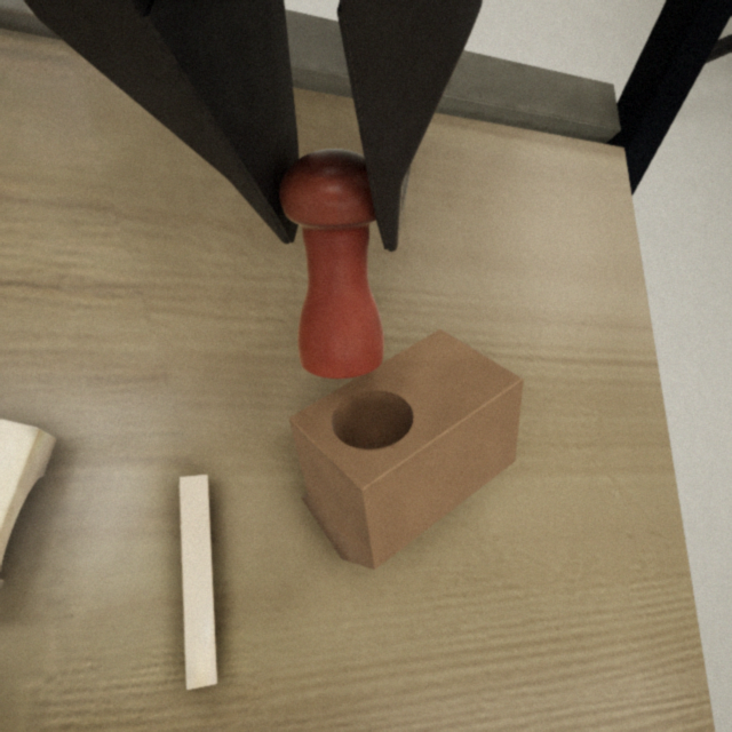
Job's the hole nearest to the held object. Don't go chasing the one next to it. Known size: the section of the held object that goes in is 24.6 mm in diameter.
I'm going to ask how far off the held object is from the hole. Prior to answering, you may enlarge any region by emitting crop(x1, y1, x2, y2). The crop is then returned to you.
crop(190, 90, 600, 500)
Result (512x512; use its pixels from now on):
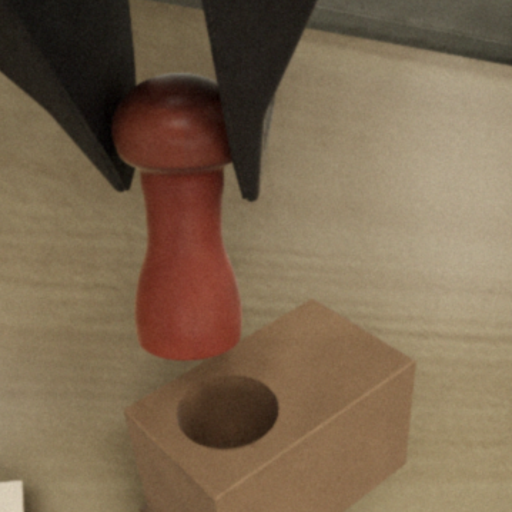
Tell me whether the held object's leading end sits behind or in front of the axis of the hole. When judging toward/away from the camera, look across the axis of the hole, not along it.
behind
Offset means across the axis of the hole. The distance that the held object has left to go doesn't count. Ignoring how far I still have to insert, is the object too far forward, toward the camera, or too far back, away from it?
It's too far back.
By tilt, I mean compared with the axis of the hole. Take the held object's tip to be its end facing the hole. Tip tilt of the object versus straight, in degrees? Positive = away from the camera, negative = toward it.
-13°
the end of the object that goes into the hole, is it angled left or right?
left
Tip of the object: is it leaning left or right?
Left.
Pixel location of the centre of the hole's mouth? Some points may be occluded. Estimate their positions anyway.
x=227, y=410
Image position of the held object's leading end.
x=189, y=337
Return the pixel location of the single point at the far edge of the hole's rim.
x=221, y=375
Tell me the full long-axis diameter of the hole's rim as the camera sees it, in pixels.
102
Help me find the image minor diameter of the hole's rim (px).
73
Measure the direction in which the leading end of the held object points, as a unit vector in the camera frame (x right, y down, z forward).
[0.02, 0.89, 0.46]
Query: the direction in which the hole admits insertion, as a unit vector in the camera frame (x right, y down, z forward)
[0.09, 0.76, 0.64]
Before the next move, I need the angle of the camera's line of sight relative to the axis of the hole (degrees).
45
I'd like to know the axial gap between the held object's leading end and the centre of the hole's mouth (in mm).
22
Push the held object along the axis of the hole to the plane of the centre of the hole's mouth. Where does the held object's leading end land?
x=200, y=405
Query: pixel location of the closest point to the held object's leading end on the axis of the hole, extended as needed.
x=219, y=341
